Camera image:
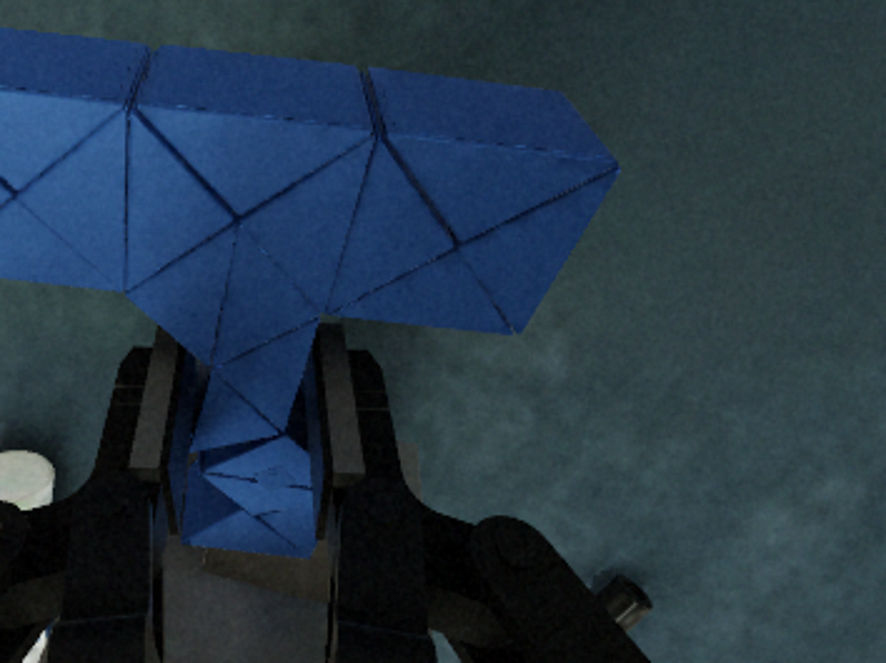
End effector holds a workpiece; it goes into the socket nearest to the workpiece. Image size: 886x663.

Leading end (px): [251, 474]
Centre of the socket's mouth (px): [289, 506]
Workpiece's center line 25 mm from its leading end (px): [264, 420]
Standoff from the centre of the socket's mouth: 6.6 mm
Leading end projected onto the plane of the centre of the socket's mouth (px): [248, 489]

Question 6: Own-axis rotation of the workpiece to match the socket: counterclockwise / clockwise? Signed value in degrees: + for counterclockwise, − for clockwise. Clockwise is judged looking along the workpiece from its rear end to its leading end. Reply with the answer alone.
-8

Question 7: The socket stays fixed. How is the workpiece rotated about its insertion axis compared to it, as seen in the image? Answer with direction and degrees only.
counterclockwise 8 degrees

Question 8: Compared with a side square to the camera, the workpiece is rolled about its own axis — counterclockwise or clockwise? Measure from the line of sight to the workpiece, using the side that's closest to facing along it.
Counterclockwise

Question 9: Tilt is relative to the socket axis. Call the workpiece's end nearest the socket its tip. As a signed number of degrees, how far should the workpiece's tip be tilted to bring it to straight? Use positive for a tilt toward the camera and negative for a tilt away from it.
+6°

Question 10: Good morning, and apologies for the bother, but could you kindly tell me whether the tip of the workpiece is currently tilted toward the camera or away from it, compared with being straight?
Away

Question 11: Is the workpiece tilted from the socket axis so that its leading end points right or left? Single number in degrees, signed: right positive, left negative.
1
